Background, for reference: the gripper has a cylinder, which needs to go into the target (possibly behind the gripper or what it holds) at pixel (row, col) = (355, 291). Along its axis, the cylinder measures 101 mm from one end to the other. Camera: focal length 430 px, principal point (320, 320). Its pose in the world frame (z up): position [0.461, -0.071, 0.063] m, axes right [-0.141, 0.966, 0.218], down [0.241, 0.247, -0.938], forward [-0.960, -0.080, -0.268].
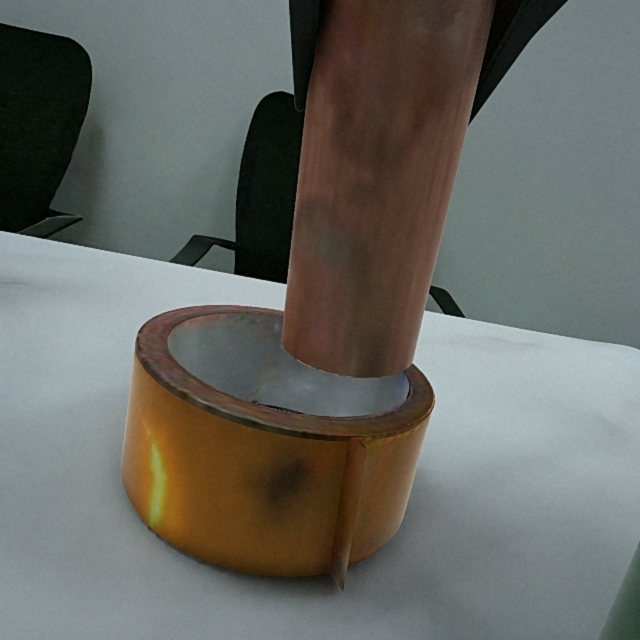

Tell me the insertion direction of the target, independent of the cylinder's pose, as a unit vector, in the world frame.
[0.00, 0.00, -1.00]
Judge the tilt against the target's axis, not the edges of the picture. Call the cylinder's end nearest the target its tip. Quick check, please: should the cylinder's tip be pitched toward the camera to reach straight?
Yes
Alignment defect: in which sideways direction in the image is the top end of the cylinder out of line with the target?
Left
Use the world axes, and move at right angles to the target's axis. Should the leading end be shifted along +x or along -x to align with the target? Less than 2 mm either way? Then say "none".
+x
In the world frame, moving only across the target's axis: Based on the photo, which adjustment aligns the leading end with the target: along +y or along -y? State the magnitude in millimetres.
-y, 16.5 mm
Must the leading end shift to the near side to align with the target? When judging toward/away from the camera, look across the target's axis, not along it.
yes
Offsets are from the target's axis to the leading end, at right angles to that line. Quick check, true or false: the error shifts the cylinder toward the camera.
False
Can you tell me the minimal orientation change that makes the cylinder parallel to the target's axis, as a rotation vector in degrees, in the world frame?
[-5, -6, 0]
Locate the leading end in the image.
(347, 346)
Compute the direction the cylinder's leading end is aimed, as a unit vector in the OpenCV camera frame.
[-0.12, 0.93, 0.36]
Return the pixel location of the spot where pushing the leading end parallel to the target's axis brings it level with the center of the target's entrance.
(343, 362)
